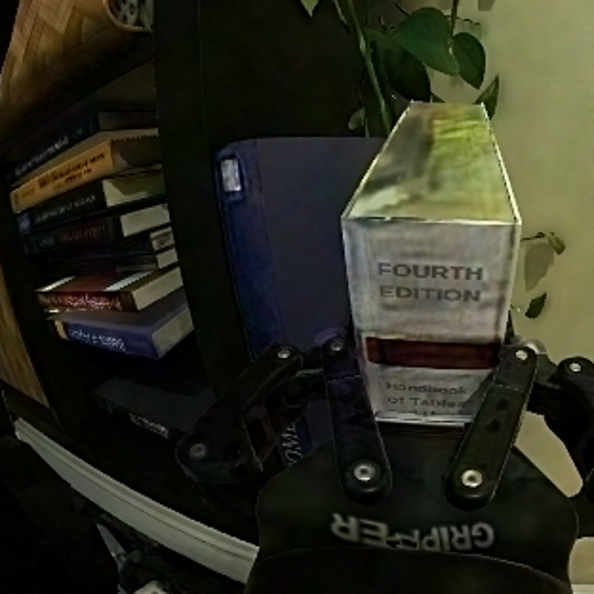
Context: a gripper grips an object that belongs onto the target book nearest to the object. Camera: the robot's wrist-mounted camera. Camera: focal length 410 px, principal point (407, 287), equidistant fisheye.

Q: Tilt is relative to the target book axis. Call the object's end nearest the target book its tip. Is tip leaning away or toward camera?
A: toward
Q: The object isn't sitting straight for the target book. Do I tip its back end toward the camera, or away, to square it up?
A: Toward
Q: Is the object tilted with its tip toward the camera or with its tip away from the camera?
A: It's tilted 11° with its tip toward the camera.
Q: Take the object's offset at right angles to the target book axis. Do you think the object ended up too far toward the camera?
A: Yes
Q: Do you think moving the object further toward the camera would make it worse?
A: Yes
